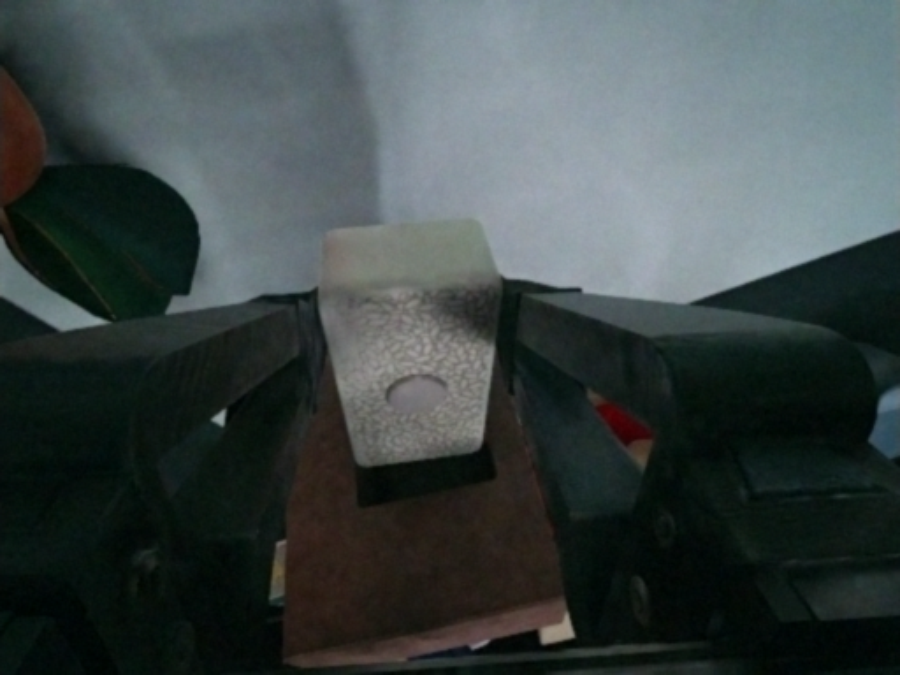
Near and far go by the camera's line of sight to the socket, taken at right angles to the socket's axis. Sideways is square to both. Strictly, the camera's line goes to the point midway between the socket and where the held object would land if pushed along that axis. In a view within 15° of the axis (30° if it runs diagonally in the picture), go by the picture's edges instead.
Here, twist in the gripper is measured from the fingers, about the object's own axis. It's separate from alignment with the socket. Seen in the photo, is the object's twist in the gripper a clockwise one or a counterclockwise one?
It's a counterclockwise twist.
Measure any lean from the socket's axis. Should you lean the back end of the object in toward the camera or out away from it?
toward
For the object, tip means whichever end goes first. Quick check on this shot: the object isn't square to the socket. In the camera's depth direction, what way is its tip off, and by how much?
Toward the camera, 2°
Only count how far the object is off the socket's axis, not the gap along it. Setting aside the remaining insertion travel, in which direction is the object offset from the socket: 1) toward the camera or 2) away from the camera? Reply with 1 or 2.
2
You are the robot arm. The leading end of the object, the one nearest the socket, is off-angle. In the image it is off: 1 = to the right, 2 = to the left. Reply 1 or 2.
2
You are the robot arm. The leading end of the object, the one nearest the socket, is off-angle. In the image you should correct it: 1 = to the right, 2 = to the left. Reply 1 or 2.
1
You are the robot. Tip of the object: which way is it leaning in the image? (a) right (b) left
b
